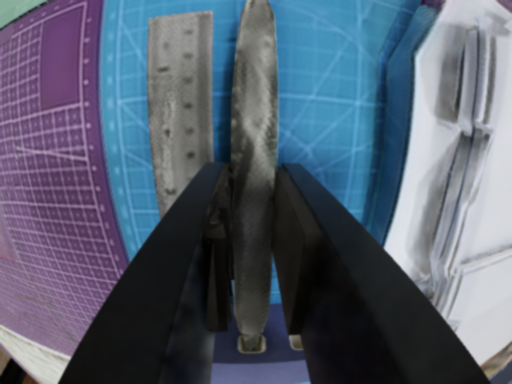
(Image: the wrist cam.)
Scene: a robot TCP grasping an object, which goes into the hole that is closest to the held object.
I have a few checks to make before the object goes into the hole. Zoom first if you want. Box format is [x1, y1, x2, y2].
[190, 280, 290, 380]
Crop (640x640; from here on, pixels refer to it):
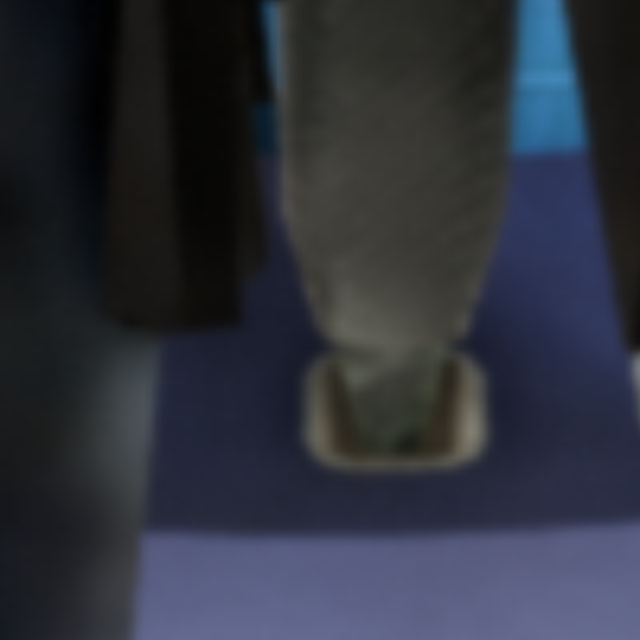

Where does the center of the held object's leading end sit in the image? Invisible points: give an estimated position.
[390, 452]

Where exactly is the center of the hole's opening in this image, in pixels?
[395, 407]

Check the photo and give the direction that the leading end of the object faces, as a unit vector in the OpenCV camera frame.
[-0.02, 0.97, 0.25]

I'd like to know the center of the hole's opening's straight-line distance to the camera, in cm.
12.4 cm

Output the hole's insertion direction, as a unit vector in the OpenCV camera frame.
[-0.01, 0.93, 0.37]

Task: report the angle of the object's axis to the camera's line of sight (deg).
37.1 deg

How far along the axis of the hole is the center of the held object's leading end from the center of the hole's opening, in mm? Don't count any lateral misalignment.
0 mm

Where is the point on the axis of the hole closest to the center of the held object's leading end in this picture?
[395, 404]

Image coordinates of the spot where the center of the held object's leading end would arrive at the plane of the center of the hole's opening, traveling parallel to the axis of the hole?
[391, 455]

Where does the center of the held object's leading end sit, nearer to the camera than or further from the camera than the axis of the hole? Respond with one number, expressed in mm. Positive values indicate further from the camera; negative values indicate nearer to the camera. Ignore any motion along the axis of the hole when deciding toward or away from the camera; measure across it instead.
-5

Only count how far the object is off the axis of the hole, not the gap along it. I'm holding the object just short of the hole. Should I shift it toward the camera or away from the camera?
I should shift it away from the camera.

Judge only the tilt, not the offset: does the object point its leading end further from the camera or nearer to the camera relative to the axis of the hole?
Nearer

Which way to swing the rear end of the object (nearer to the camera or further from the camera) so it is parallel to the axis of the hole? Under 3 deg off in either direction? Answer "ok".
Nearer
